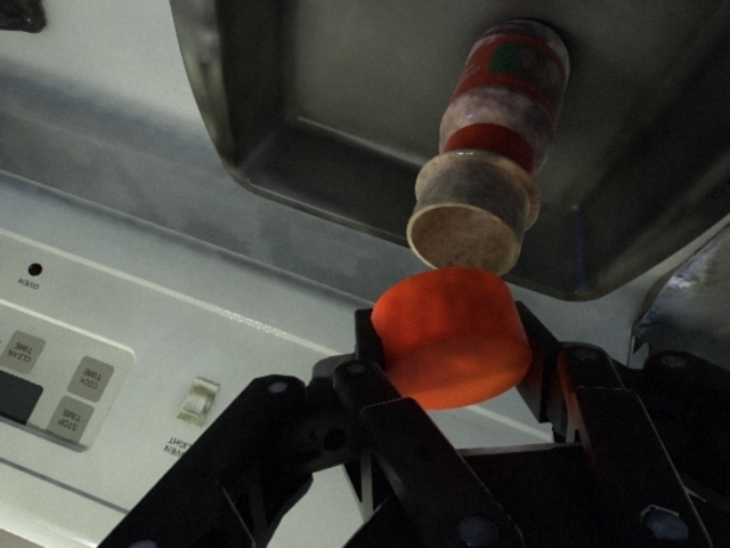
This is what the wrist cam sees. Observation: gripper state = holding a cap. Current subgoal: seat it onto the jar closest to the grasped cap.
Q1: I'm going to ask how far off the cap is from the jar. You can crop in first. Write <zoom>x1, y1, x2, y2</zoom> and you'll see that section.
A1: <zoom>350, 120, 660, 430</zoom>
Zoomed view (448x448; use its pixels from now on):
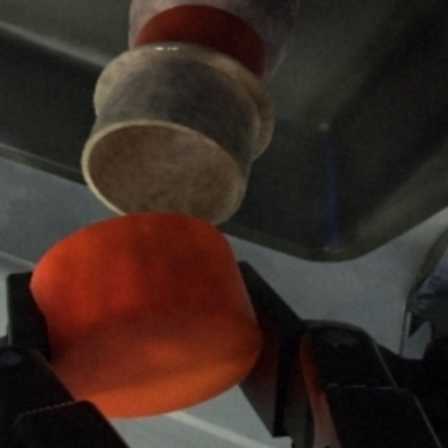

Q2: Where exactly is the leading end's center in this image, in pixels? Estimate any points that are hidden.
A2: [131, 277]

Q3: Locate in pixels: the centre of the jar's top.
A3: [160, 180]

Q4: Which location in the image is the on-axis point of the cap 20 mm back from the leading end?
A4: [150, 360]

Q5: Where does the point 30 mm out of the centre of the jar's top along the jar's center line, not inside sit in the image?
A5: [128, 283]

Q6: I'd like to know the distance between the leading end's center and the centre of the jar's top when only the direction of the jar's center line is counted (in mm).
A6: 28.1 mm

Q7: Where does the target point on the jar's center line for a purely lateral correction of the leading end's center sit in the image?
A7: [130, 276]

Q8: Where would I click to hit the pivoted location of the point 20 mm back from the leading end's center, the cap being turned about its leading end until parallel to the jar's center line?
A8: [106, 358]

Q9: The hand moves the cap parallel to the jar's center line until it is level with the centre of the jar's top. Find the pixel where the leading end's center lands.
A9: [160, 180]

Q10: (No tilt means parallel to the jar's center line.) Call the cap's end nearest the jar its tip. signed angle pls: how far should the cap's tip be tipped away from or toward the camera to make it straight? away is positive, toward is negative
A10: -5°

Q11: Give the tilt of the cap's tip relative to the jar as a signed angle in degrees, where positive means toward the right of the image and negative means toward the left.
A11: -24°

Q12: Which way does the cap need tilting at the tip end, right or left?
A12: Right
